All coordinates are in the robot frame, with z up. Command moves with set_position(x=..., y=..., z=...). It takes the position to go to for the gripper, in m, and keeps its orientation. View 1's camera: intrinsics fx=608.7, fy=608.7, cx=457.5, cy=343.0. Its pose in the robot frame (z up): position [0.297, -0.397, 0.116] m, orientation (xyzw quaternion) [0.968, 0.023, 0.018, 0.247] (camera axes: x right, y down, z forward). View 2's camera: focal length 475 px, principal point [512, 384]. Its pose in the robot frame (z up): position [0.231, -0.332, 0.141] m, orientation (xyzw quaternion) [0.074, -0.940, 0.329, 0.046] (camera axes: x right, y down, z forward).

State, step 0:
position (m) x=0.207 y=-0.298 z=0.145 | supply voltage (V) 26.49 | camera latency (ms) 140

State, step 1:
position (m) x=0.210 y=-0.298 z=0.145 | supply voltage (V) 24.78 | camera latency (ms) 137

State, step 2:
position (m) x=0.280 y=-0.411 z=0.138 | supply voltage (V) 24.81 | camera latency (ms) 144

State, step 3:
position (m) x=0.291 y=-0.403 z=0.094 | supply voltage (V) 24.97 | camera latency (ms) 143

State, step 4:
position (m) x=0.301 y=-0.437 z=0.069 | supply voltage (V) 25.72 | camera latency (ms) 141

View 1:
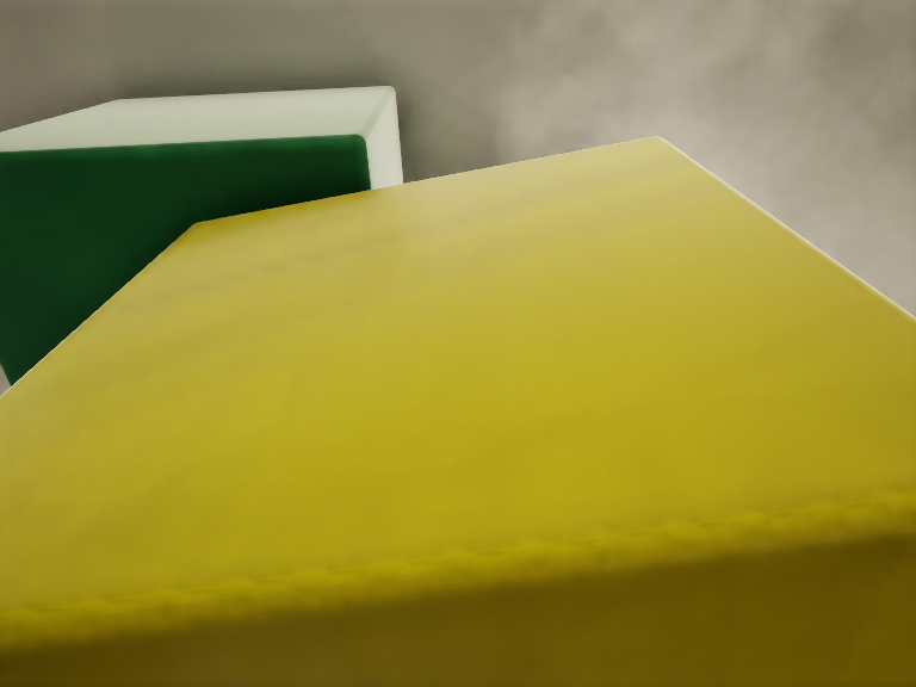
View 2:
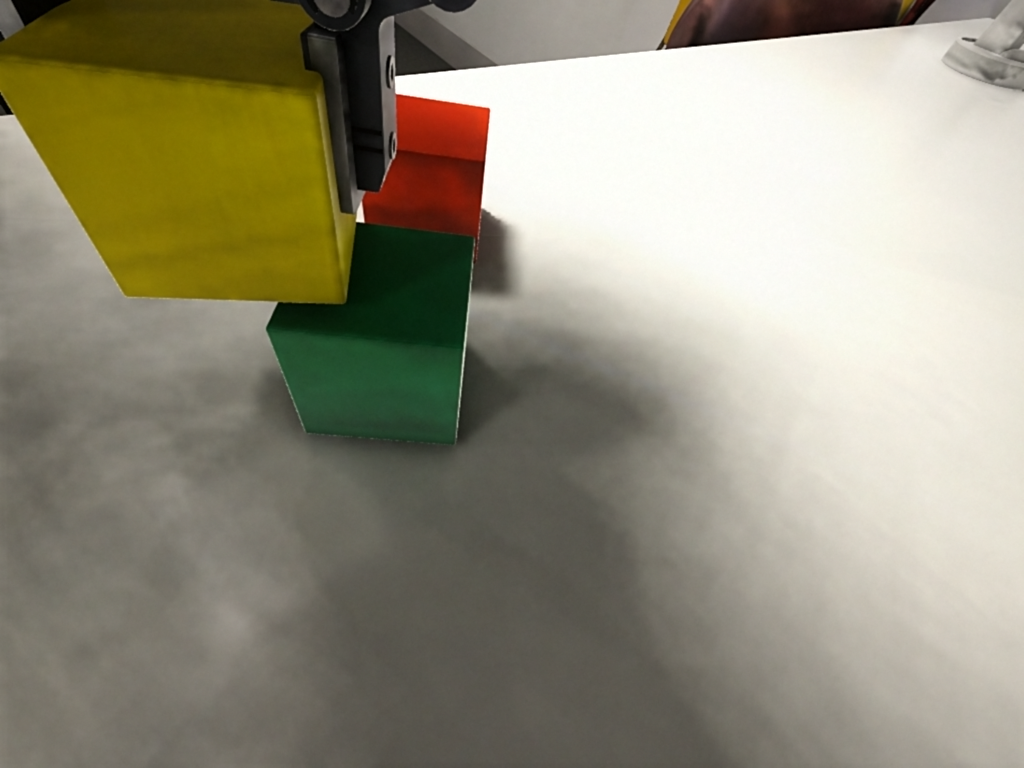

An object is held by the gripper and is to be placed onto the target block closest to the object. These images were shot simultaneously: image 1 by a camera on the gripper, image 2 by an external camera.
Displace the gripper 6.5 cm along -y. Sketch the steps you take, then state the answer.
Now at x=0.301 y=-0.437 z=0.069
Move by x=0.000 y=-0.065 z=0.000
x: 0.301 + 0.000 = 0.301
y: -0.437 - 0.065 = -0.502
z: 0.069 + 0.000 = 0.069
Final answer: set_position(x=0.301, y=-0.502, z=0.069)
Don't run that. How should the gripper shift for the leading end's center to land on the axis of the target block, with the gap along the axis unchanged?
set_position(x=0.267, y=-0.437, z=0.069)
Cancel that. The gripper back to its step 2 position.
set_position(x=0.280, y=-0.411, z=0.138)
